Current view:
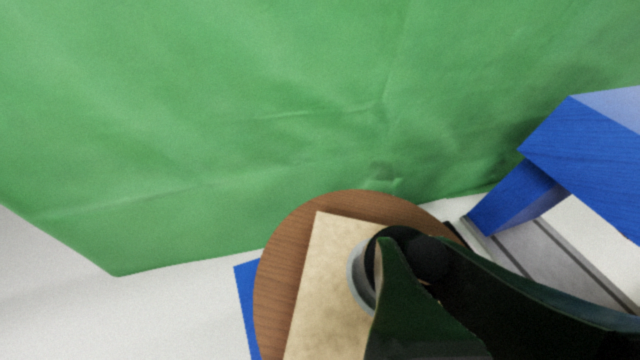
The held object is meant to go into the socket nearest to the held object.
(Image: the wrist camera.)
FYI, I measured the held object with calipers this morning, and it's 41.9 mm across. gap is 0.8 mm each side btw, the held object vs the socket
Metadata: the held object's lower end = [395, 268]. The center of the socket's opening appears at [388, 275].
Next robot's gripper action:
Swing the held object's top 5° right and 15° up in the image, pivoting on its lower end. Shift the held object 3 mm left and 2 mm down in the image. Then slide it straight in.

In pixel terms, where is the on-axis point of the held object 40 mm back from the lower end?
[424, 258]

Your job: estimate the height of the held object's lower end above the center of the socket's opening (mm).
7 mm

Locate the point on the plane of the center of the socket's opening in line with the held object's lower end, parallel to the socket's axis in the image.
[392, 272]

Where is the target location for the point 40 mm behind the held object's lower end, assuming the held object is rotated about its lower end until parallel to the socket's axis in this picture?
[427, 234]
